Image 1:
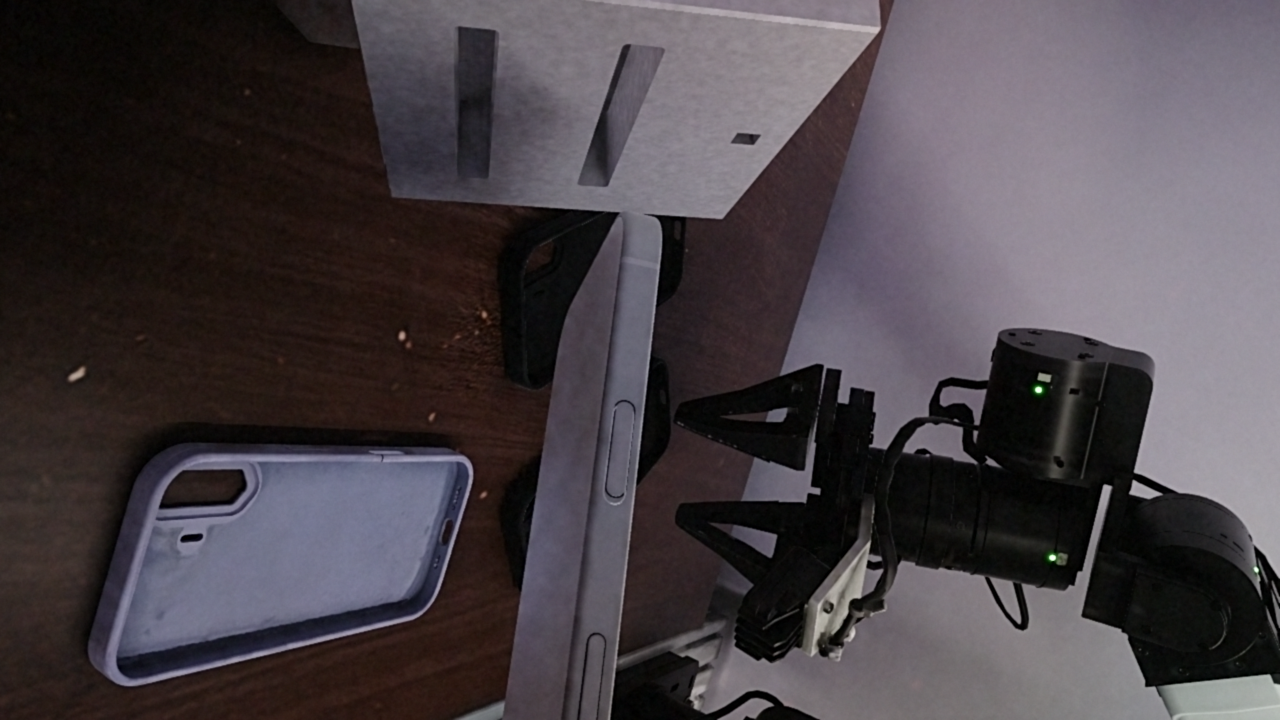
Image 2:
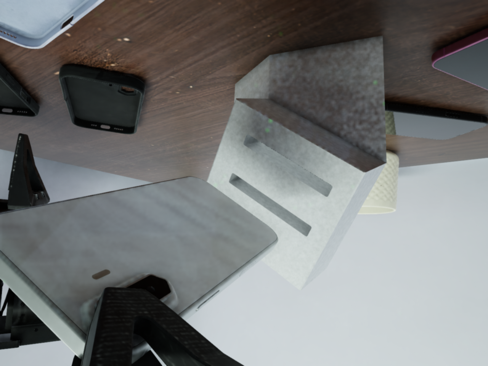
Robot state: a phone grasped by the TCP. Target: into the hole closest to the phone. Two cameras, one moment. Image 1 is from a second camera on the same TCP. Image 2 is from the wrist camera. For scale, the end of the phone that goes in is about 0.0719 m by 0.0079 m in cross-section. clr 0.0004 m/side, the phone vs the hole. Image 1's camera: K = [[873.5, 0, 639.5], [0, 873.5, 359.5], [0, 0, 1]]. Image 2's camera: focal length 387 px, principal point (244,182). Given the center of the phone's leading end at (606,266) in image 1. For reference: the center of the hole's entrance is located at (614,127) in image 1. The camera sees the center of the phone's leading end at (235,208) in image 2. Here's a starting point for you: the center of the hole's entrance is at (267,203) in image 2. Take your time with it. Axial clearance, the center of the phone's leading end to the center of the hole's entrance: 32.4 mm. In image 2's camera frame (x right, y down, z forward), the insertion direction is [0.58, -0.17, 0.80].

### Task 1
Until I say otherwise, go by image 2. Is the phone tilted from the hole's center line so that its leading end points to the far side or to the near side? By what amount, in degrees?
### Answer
Far side, 12°

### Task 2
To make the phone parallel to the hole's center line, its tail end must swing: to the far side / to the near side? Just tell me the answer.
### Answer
Far side

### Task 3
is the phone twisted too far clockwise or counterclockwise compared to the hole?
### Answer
clockwise

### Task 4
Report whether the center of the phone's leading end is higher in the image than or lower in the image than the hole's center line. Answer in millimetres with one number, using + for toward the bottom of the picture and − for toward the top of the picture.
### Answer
-4.4

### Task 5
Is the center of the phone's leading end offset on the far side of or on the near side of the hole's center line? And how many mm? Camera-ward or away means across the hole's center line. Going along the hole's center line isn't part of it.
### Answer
Far side, 2.5 mm

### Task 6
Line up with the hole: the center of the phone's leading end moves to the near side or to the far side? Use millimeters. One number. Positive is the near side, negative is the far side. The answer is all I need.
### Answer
2.5
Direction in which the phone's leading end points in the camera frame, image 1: [0.11, -0.93, 0.35]
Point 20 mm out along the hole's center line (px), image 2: (251,209)
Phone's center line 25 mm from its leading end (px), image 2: (217,216)
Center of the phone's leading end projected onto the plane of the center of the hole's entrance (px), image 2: (262,198)
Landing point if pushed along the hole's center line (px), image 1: (607,136)
